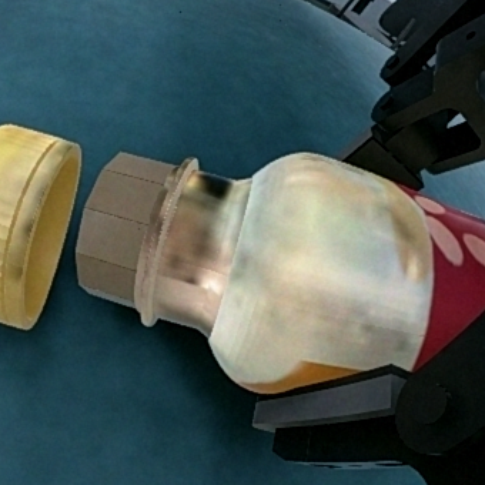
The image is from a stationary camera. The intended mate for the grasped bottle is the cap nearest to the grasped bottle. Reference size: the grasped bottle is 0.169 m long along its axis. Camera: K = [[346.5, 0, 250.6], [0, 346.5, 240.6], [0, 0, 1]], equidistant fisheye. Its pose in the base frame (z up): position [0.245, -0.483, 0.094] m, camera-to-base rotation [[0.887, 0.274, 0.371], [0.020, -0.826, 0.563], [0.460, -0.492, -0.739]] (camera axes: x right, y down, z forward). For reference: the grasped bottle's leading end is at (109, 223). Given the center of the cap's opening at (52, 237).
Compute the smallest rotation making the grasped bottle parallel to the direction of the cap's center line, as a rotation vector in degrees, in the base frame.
[0, 15, 9]

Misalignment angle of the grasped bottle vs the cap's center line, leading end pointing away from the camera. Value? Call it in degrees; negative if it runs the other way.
17

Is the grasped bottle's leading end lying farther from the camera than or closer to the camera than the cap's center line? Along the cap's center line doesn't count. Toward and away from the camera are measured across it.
Farther

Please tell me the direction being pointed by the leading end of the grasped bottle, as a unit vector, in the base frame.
[-0.95, 0.15, -0.26]

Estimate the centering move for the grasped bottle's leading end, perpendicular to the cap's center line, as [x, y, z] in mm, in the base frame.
[0.0, -10.1, 4.0]

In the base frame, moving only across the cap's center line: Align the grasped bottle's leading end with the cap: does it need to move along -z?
No

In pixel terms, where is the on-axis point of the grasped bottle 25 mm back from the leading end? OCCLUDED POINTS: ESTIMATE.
(210, 251)

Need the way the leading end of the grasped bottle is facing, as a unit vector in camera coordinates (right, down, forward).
[-0.96, -0.26, -0.08]

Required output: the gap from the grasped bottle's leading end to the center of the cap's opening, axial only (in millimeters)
11.0

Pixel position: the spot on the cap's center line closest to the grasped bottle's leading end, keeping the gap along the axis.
(100, 251)

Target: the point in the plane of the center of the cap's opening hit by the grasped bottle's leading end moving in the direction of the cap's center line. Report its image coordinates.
(66, 210)

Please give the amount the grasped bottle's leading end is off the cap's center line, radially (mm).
10.9
